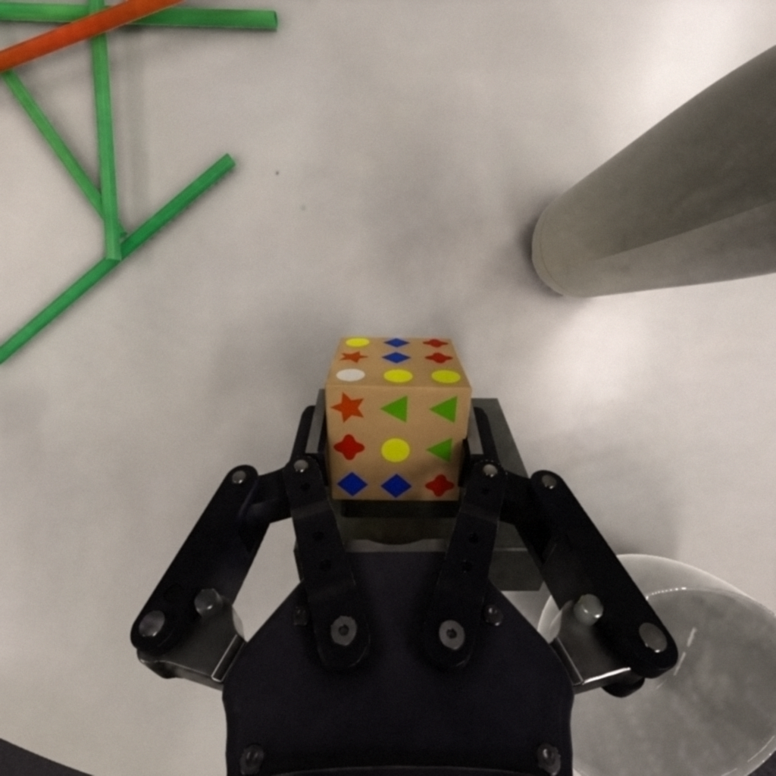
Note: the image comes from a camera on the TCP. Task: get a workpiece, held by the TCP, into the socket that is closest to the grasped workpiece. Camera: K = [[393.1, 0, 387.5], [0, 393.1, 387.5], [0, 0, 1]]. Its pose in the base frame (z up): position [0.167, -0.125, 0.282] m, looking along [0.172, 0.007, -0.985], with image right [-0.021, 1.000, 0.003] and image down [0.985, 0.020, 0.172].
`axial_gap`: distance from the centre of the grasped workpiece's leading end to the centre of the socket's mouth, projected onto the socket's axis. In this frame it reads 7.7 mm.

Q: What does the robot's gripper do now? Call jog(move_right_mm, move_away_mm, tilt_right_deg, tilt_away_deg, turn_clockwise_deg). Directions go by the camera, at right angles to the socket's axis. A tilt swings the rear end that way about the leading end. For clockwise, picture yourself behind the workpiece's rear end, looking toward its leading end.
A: jog(3.0, 2.8, 2, -9, -1)
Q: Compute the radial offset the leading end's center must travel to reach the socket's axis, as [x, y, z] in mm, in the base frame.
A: [-1.2, 3.1, -2.4]
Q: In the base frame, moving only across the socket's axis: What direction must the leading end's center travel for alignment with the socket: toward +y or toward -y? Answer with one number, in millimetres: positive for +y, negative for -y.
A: +3.1
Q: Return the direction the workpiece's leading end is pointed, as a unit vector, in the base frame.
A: [0.96, 0.02, -0.29]
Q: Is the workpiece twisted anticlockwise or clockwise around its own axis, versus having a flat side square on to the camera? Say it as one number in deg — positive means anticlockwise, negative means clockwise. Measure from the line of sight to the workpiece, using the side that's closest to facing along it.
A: +1
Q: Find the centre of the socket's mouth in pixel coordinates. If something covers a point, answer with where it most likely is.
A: (400, 469)
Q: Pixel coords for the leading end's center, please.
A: (394, 462)
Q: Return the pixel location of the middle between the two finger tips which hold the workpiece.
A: (395, 399)
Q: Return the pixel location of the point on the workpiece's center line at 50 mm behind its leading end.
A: (395, 367)
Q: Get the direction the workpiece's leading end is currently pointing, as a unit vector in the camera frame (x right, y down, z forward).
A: [0.00, 0.89, 0.45]
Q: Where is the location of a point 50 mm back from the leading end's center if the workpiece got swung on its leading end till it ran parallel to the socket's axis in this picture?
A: (398, 376)
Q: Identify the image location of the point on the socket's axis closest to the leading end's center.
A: (401, 458)
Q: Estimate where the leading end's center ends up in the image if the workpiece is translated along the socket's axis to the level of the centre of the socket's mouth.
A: (394, 473)
